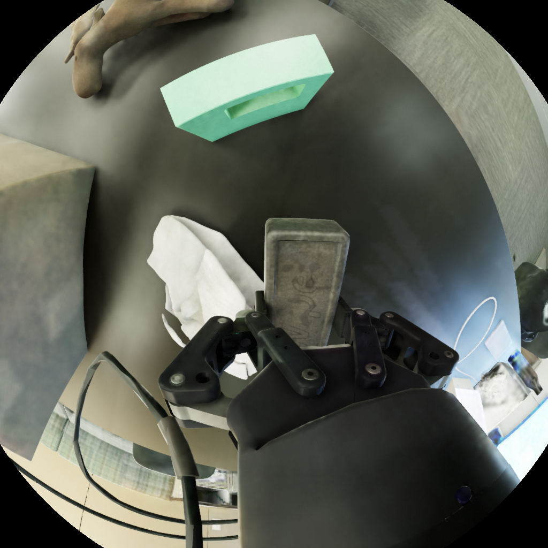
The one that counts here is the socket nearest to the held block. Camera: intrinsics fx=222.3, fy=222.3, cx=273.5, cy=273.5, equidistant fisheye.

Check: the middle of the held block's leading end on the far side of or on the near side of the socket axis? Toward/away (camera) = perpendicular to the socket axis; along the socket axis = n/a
Near side
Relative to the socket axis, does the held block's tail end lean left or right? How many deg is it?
Left, 22 degrees
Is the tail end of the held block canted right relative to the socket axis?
No
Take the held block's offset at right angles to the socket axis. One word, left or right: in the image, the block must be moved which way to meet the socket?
right
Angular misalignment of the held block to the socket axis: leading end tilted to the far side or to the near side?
Far side
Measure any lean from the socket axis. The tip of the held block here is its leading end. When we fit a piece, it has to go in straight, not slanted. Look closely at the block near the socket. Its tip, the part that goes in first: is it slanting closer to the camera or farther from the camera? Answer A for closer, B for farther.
B
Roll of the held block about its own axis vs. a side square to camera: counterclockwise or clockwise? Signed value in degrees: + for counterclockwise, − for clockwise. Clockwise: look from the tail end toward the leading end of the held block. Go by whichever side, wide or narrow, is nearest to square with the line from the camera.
-13
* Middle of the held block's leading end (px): [306, 223]
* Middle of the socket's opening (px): [264, 101]
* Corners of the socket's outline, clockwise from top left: [223, 110], [306, 83], [298, 97], [230, 120]
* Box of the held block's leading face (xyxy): [267, 216, 350, 231]
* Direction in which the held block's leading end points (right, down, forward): [0.03, -0.88, -0.48]
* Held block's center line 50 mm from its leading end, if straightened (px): [326, 286]
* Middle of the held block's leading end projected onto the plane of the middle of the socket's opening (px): [256, 93]
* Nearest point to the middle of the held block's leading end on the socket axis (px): [307, 212]
